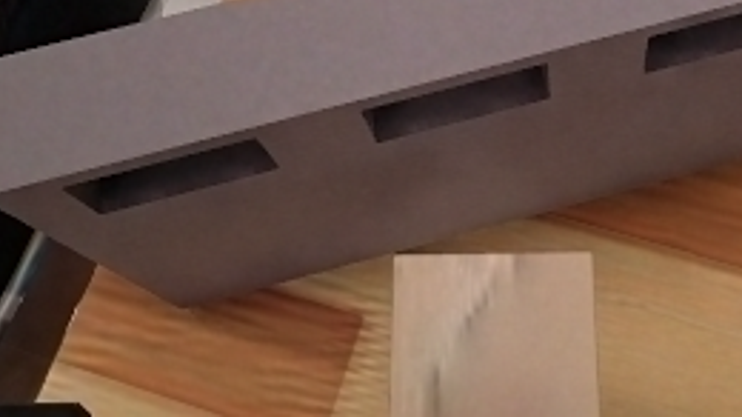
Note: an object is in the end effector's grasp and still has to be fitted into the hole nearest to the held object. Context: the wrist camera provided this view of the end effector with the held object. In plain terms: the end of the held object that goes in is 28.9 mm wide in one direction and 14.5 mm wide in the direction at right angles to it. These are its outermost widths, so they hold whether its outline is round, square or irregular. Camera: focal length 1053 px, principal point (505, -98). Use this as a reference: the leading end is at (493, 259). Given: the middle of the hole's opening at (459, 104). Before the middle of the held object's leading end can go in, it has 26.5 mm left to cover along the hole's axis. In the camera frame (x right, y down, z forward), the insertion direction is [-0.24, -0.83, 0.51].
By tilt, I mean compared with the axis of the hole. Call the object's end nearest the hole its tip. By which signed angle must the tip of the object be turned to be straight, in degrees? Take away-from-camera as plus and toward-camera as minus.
+4°
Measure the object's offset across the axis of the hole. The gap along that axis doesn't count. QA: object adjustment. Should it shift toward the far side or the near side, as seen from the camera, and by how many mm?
Far side, 4 mm
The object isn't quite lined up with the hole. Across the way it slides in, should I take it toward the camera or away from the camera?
away
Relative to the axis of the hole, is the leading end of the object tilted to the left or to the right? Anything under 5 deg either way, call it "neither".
right
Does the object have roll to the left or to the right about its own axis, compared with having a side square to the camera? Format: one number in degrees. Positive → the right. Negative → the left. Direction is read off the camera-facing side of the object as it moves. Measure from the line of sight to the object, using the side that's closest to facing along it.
-1
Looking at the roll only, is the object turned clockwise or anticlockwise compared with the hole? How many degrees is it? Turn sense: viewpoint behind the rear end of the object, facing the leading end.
clockwise, 2 deg
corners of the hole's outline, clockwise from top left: (360, 110), (548, 62), (550, 98), (377, 143)
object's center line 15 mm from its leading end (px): (495, 368)
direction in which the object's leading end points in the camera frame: [-0.01, -0.89, 0.45]
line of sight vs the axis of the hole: 69 deg
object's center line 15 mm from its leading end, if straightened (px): (518, 363)
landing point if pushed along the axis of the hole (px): (455, 96)
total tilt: 14 deg
